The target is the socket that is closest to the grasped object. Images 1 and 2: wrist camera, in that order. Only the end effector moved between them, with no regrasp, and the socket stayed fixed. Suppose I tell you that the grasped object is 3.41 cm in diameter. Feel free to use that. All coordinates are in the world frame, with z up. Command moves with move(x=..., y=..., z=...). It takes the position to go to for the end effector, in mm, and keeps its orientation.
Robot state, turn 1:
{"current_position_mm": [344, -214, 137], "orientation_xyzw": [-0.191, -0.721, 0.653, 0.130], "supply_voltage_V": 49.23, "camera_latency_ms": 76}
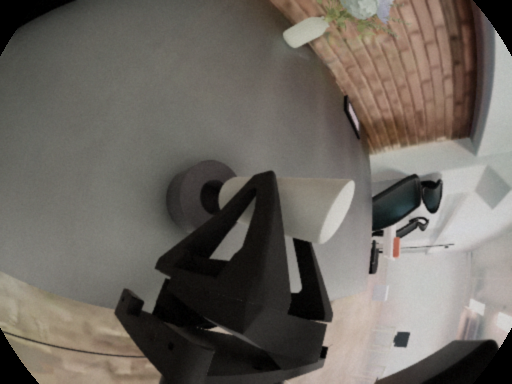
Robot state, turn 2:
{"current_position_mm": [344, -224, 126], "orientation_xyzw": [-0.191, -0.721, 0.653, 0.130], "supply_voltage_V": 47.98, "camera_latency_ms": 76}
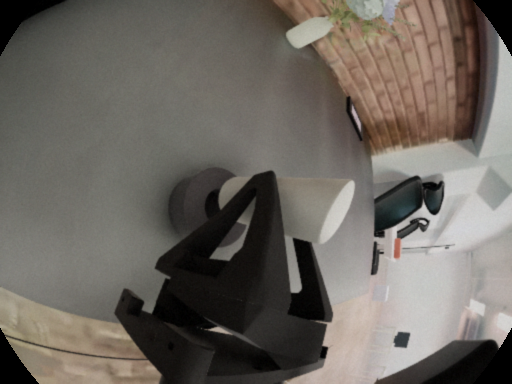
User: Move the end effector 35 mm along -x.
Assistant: move(x=309, y=-224, z=126)
